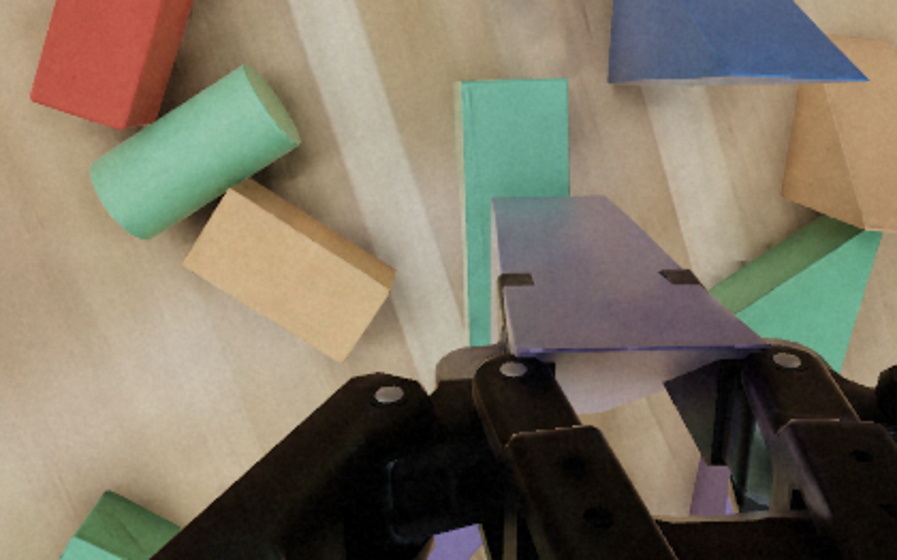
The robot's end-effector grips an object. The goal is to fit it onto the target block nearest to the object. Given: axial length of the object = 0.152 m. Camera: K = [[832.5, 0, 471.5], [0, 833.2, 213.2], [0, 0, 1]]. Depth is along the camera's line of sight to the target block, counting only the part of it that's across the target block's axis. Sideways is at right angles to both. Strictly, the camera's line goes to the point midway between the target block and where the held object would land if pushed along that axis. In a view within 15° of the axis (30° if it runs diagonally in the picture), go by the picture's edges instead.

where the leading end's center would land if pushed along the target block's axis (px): (539, 293)
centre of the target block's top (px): (519, 295)
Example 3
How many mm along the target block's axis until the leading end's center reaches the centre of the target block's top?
Hard to tell from this far: roughly 9 to 40 mm. A closer look would settle it.
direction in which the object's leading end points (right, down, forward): [-0.04, -0.17, 0.98]
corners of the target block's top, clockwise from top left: (460, 79), (570, 76), (573, 492), (472, 497)
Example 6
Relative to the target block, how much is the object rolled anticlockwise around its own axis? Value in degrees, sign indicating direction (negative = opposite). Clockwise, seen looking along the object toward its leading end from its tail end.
-1.3
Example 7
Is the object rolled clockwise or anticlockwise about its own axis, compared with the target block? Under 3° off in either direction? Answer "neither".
neither
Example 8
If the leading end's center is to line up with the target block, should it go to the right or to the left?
left
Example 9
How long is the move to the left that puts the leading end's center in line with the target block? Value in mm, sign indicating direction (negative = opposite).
6.9
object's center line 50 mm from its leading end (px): (569, 358)
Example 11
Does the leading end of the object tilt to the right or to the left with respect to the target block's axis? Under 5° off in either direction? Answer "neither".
neither
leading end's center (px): (546, 306)
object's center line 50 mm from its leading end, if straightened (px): (571, 356)
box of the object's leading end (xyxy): [490, 194, 604, 413]
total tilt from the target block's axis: 0.9°
